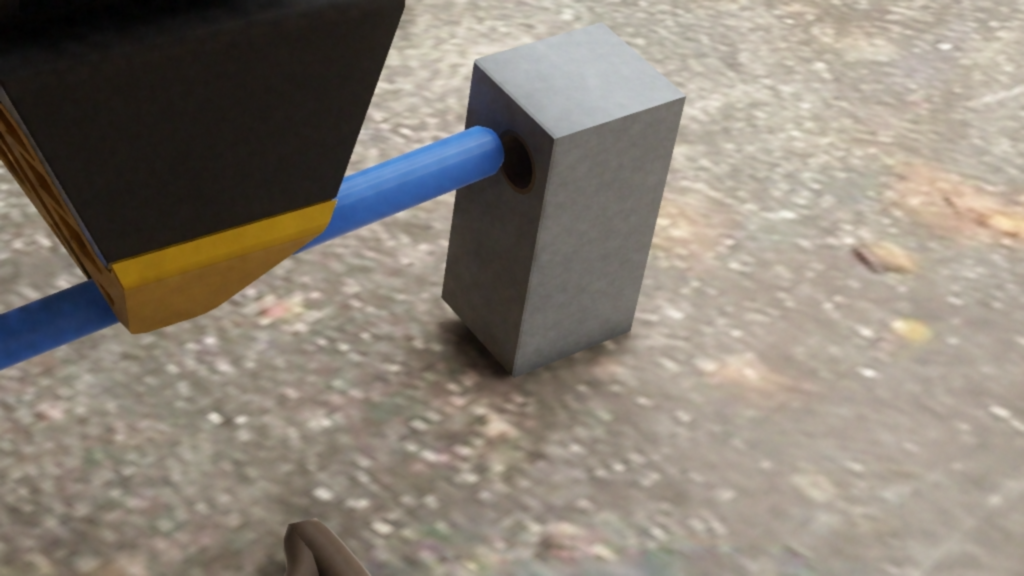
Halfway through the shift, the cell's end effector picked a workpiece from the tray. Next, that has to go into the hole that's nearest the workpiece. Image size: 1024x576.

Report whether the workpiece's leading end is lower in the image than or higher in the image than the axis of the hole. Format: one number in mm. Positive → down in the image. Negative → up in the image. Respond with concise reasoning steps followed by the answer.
Leading end at (493, 146), hole at (515, 162)
Gap along the axis ≈ 2.4 mm
Pushed straight in, it lands at (504, 143)
Its miss has a component of 21.6 px up in the image
Scale that way ≈ 5.66 px/mm
Offset = 21.6 / 5.66 = 3.8 mm
So: -3.8
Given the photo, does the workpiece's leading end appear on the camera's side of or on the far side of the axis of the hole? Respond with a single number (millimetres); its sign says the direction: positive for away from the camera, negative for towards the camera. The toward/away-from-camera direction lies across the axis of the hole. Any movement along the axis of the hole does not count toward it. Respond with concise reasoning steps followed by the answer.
Leading end at (493, 146), hole at (515, 162)
Gap along the axis ≈ 2.4 mm
Pushed straight in, it lands at (504, 143)
Its miss has a component of 5.4 px away from the camera
Scale that way ≈ 2.91 px/mm
Offset = 5.4 / 2.91 = 1.9 mm
So: 1.9
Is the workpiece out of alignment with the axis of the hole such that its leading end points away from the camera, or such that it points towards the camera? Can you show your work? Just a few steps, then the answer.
Leading end at (493, 146)
50 mm back along its center line: (243, 246)
If it were straight, that would be at (241, 227)
The difference has a component of 5.5 px away from the camera
At about 2.32 px/mm, that's 5.5 / 2.32 = 2.4 mm
Its rear end leans asin(2.4 / 50) = 3° that way, so its leading end points towards the camera
So: towards
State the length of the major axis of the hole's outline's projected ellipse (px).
56
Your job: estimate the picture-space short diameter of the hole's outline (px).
29
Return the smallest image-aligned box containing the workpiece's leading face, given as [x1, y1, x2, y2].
[479, 124, 507, 169]
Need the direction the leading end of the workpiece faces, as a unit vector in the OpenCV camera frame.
[0.82, -0.36, 0.45]
